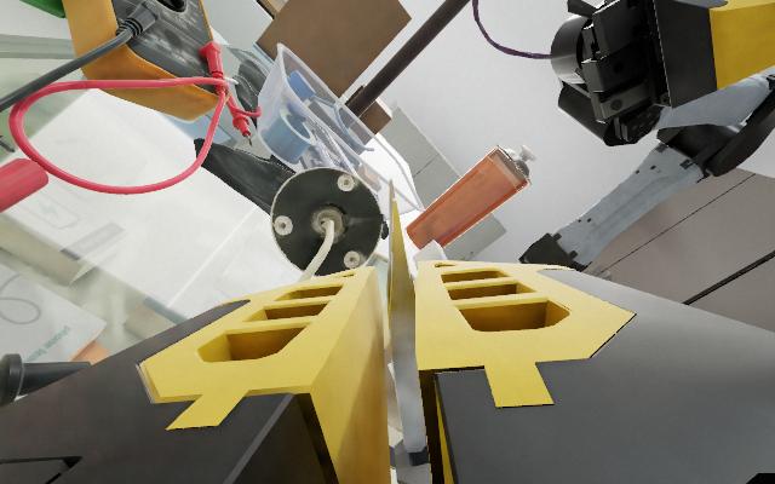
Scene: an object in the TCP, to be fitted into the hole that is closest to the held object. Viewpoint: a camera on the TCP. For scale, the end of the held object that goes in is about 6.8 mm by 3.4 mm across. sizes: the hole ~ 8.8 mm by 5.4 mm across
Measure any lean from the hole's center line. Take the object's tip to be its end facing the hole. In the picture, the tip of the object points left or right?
left
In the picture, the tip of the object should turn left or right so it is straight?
right
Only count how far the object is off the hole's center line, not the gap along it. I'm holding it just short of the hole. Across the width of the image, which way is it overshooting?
To the left.
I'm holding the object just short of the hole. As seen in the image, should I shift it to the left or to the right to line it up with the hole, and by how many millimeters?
To the right, 1.6 mm
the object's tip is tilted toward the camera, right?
no
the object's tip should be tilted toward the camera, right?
yes
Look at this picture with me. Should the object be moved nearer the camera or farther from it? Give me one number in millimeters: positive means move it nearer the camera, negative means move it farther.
+2.0 mm
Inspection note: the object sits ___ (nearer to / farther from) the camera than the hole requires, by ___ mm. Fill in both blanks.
Farther from, 2.0 mm
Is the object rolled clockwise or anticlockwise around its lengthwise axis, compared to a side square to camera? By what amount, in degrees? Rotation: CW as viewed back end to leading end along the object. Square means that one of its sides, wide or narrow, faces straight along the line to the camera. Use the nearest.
2° anticlockwise
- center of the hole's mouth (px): (422, 455)
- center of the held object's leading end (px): (414, 447)
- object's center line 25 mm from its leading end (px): (409, 395)
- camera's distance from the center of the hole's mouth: 12.4 cm
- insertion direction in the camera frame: [0.27, 0.88, 0.39]
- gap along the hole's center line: 2.0 mm
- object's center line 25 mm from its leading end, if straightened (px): (393, 390)
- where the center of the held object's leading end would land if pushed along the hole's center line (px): (416, 451)
